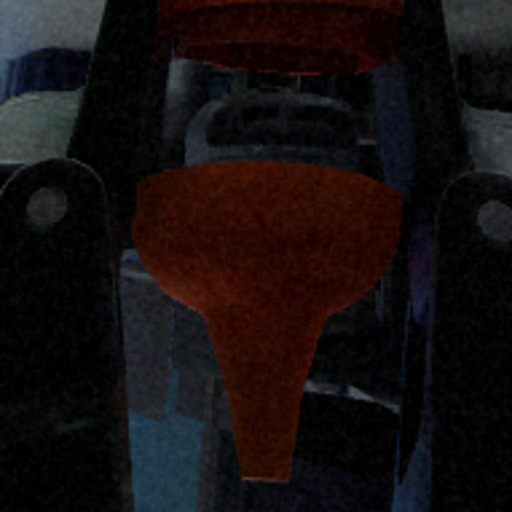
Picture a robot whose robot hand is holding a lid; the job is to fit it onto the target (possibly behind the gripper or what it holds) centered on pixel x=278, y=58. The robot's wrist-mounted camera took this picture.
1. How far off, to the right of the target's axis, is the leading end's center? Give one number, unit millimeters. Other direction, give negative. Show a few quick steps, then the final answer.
Leading end at [265, 201], target at [278, 58]
Gap along the axis ≈ 18.0 mm
Pushed straight on, it lands at [273, 58]
Its miss has a component of 4.2 px to the left
Scale that way ≈ 7.43 px/mm
Offset = 4.2 / 7.43 = 0.6 mm
=> -0.6
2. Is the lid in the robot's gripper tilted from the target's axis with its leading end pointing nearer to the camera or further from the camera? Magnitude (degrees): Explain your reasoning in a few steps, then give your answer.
If it were straight, the lid would be seen about 90° from end-on
It's seen about 74° from end-on
Its rear end leans 90 - 74 = 16° nearer to the camera, so its leading end points further from the camera
=> Further, 16°
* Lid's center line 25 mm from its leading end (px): [254, 434]
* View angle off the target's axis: 82°
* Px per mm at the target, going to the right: 7.4
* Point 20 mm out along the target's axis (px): [269, 218]
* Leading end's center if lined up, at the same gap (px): [270, 201]
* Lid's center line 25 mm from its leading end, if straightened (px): [253, 429]
